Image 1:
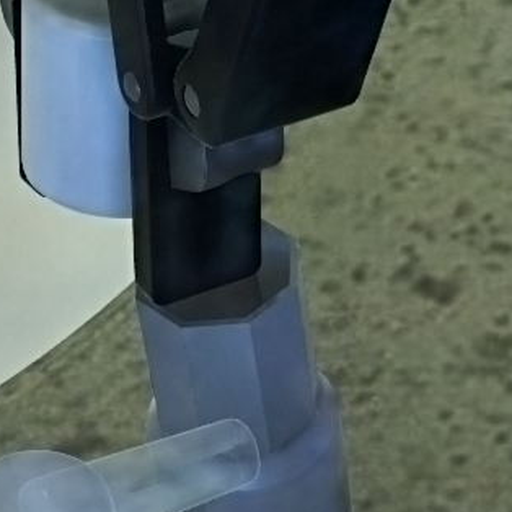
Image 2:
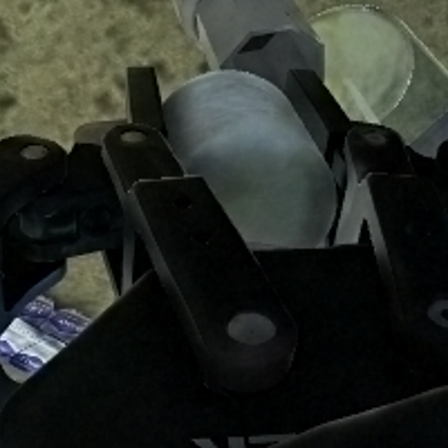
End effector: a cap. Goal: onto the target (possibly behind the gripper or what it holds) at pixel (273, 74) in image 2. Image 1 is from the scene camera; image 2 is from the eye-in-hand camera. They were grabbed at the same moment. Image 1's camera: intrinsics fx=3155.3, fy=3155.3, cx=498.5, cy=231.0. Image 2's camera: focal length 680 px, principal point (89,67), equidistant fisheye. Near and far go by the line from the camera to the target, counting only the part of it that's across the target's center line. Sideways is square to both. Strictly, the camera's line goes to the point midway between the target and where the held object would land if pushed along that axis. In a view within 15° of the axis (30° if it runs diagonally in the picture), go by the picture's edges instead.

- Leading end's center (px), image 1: (123,170)
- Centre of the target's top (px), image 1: (217,269)
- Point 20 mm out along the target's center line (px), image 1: (202,182)
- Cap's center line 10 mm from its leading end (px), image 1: (123,119)
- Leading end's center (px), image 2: (224,134)
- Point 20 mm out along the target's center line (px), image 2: (297,119)
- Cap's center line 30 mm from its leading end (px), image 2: (246,198)
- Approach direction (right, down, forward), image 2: [-0.06, -0.53, 0.85]
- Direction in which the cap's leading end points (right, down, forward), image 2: [0.03, -0.33, 0.94]
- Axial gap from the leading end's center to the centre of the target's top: 15.7 mm
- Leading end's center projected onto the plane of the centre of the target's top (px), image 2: (211,97)
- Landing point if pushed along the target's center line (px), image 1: (136,237)

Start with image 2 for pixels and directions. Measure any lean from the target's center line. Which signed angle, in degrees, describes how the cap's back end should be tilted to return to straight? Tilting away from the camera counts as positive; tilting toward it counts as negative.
+13°

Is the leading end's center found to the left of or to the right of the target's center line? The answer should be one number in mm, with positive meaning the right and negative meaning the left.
-17.4

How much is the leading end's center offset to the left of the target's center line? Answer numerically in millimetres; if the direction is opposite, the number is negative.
+17.4
